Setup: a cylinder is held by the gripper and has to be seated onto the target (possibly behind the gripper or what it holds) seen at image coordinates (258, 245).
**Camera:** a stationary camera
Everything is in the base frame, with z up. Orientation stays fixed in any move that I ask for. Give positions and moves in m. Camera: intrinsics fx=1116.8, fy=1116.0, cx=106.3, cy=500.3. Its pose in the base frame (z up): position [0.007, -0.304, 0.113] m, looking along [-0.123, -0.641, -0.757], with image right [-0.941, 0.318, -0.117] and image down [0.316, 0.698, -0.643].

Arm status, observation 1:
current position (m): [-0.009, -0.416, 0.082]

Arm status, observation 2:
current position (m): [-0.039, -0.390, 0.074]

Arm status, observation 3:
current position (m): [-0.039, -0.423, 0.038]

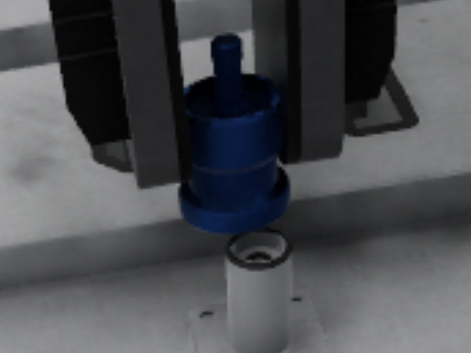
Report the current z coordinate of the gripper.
0.038
